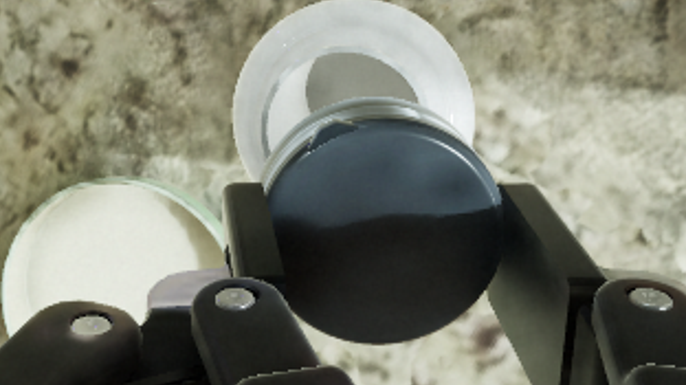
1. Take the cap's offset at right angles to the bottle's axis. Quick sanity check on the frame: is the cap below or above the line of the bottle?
Below

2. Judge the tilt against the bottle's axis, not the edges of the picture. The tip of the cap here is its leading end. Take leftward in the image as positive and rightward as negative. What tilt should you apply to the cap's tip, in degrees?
-10.2°

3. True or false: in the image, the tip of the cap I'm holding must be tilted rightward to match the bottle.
True

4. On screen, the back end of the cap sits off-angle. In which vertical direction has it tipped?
Down

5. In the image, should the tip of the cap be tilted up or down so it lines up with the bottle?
down

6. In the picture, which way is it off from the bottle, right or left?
right

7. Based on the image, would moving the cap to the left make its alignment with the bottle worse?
No
